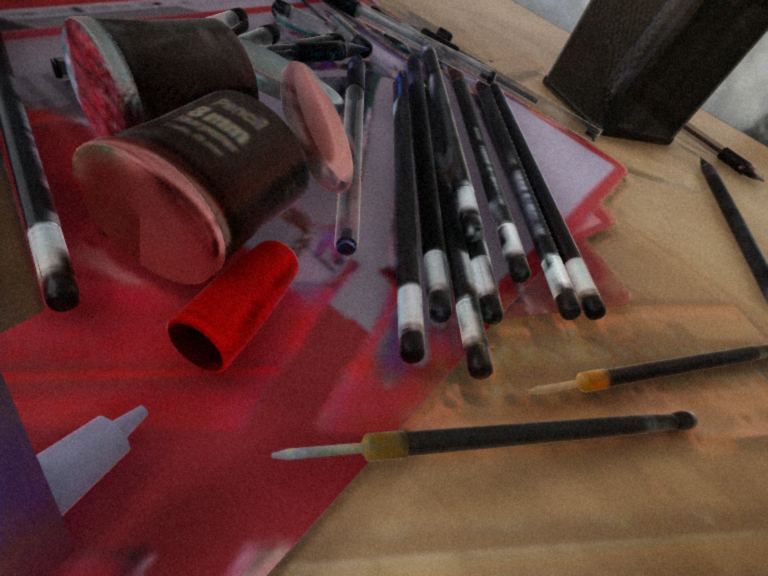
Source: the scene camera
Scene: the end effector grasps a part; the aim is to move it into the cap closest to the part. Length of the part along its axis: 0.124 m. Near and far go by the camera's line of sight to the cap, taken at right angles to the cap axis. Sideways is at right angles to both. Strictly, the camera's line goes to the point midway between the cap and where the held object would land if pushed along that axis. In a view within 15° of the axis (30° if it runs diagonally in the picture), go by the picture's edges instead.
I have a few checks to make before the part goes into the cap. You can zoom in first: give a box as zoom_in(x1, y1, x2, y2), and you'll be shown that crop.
zoom_in(50, 290, 290, 530)
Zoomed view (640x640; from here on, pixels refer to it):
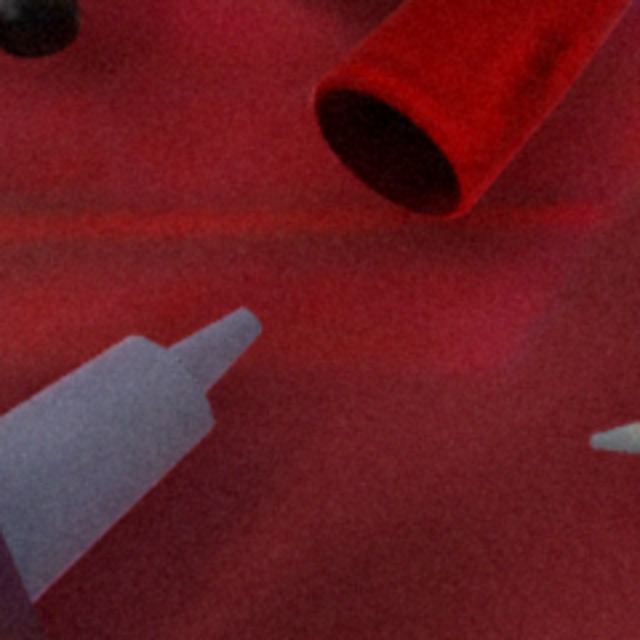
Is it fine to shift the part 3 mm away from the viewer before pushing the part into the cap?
Not yet. That move goes the wrong way. Tilt the part's tail end 9° to the right, pivoting on its leading end. Shift the part 3 mm toward the viewer. Then push it straight in.
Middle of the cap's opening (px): [387, 153]
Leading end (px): [251, 320]
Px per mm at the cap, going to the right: 12.3
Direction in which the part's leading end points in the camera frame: [0.50, -0.48, 0.72]
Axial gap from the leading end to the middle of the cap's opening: 16 mm
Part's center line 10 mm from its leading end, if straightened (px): [147, 430]
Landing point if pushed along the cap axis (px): [390, 174]
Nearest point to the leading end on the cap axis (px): [246, 300]
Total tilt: 9°
